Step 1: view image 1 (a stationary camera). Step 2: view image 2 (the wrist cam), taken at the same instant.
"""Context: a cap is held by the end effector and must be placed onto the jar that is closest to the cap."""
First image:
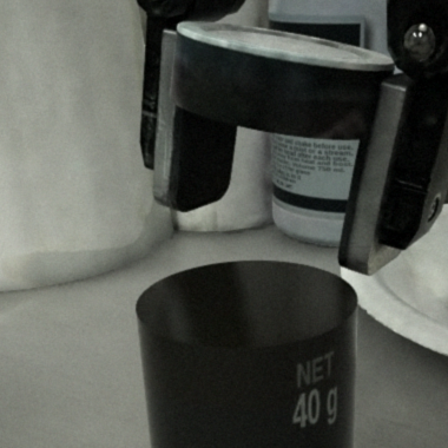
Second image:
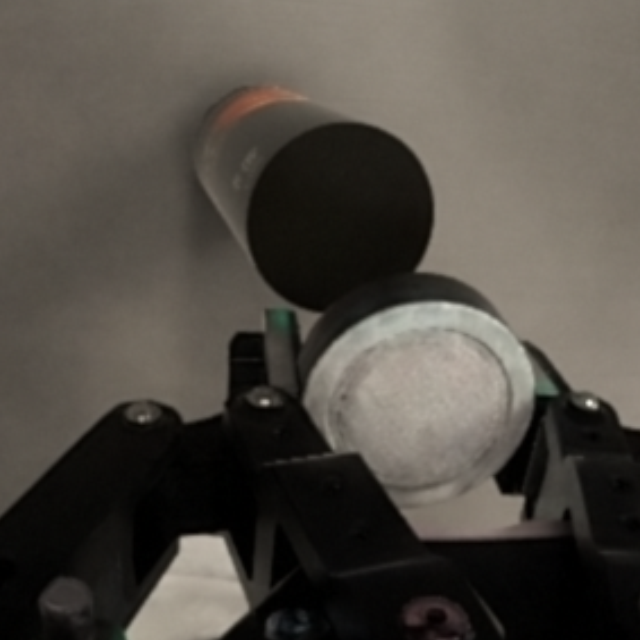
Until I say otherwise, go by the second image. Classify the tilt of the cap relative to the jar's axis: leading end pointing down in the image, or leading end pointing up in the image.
Up
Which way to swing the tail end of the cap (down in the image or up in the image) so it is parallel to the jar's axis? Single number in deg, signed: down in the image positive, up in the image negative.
-4.8
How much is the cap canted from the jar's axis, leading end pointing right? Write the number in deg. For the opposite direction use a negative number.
+9.2
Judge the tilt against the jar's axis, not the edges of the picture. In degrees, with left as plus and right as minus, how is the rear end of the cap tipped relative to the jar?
+9.2°
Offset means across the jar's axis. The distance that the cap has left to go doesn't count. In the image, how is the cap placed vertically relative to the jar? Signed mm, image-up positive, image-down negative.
-21.1 mm
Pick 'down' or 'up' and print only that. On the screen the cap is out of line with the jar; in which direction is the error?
down
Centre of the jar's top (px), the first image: [247, 298]
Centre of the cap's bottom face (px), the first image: [276, 112]
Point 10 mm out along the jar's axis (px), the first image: [245, 246]
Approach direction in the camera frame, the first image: [0.02, 0.90, 0.43]
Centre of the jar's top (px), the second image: [343, 221]
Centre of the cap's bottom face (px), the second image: [406, 376]
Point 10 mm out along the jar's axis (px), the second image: [358, 234]
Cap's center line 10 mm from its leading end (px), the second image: [417, 406]
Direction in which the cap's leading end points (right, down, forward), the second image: [0.03, -0.40, 0.92]
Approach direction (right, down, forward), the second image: [-0.13, -0.32, 0.94]
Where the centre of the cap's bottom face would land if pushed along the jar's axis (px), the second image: [357, 318]
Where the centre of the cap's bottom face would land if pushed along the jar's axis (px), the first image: [279, 258]
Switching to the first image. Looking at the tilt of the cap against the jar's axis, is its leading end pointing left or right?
Left
